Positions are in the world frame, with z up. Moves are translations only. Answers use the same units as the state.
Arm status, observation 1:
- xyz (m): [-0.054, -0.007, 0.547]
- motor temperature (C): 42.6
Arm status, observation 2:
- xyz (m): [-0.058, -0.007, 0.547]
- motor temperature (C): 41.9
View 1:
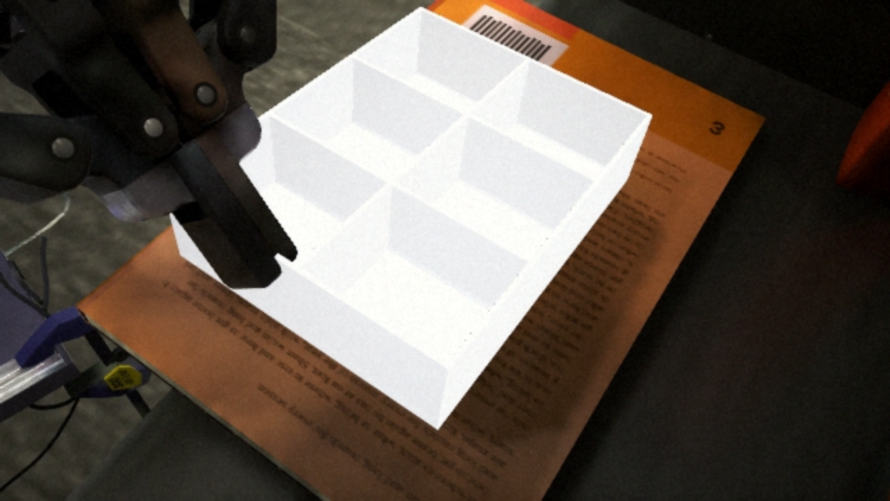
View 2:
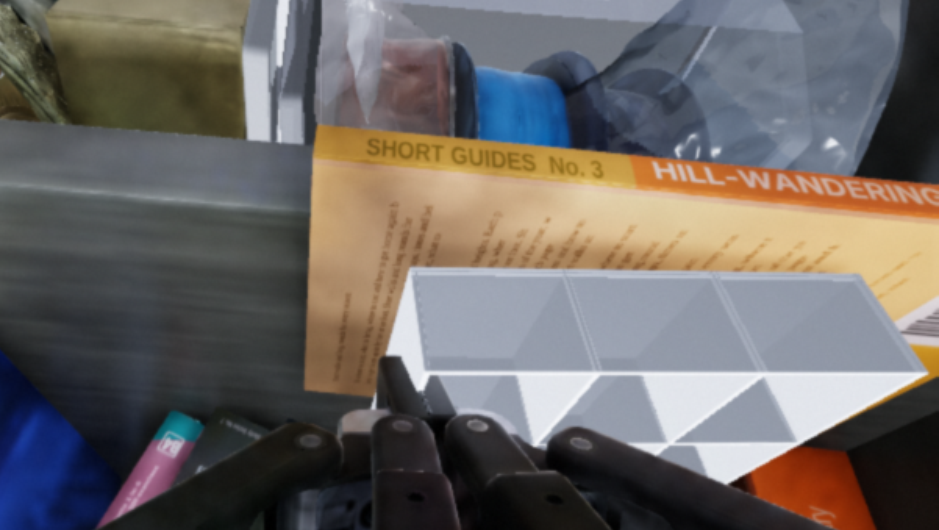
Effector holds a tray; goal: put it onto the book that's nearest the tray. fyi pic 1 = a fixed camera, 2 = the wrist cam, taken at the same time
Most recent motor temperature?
41.9 C

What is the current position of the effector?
[-0.058, -0.007, 0.547]

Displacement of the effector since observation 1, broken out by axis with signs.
[-0.004, 0.000, 0.000]

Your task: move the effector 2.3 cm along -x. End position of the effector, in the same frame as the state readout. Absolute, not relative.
[-0.081, -0.007, 0.547]
